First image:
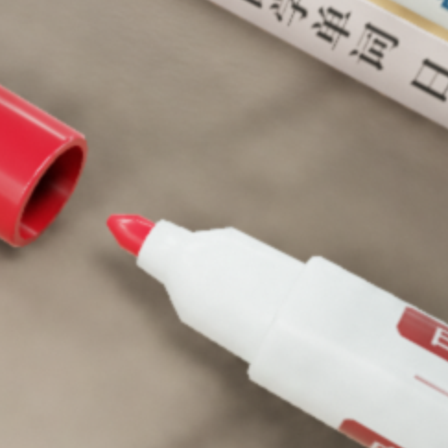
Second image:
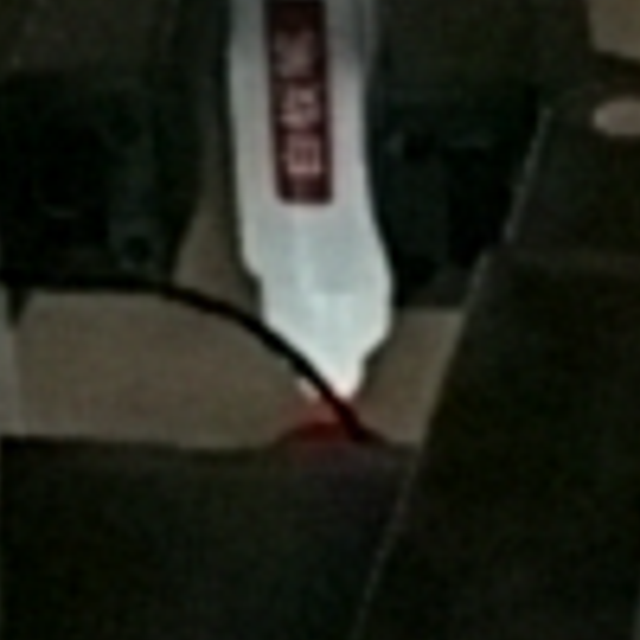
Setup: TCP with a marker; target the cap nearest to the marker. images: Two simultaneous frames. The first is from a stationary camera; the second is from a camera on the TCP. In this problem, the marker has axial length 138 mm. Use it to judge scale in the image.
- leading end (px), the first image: (109, 219)
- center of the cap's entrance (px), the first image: (51, 192)
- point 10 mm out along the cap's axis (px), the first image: (117, 233)
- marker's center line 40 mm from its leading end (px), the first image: (404, 384)
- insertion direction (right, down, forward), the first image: [-0.84, -0.51, 0.17]
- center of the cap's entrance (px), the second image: (329, 464)
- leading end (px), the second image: (331, 416)
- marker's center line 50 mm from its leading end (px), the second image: (313, 39)
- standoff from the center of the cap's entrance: 8.8 mm
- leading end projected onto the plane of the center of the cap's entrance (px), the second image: (335, 475)
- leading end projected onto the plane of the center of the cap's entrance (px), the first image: (51, 184)
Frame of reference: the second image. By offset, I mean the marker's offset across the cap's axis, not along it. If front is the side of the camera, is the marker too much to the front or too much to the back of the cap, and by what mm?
Too much to the front, 2.1 mm.
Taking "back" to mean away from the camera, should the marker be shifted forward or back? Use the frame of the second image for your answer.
back
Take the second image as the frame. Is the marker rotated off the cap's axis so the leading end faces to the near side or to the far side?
far side
